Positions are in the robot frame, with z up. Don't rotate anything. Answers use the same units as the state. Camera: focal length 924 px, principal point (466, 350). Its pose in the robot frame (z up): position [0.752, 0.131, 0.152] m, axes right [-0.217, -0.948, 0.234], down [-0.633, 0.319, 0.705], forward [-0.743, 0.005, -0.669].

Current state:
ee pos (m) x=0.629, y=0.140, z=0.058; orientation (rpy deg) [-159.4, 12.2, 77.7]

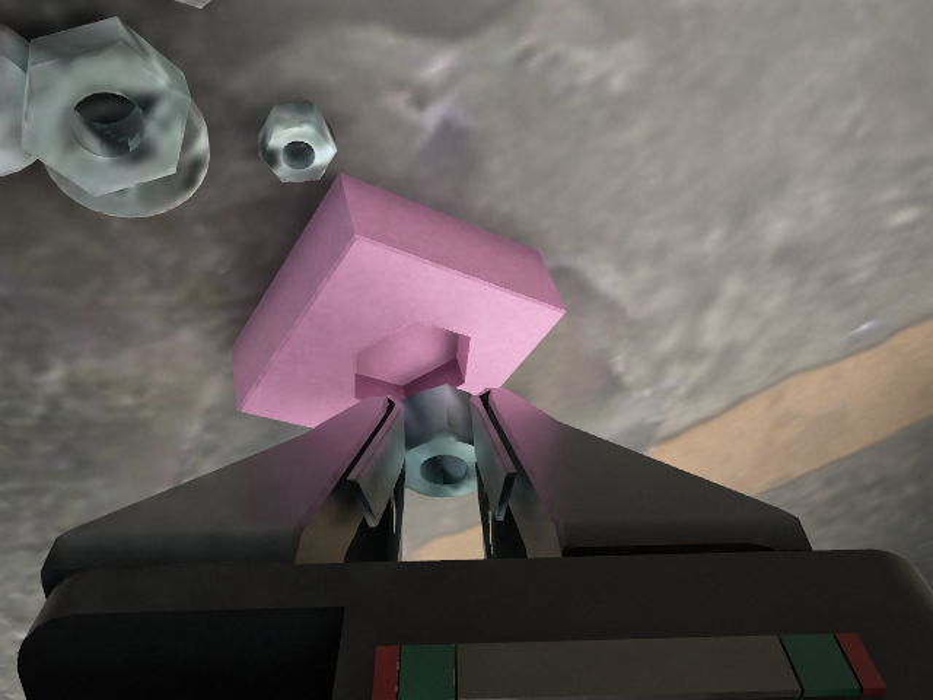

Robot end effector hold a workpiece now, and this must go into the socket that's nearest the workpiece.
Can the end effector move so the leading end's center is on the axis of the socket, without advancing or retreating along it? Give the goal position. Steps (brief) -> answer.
Now at x=0.629, y=0.140, z=0.058
Move by x=0.001, y=0.003, z=0.000
x: 0.629 + 0.001 = 0.630
y: 0.140 + 0.003 = 0.143
z: 0.058 + 0.000 = 0.058
=> x=0.630, y=0.143, z=0.058
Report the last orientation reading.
[-159.4, 12.2, 77.7]
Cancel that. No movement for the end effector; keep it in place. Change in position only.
x=0.000, y=0.000, z=0.000
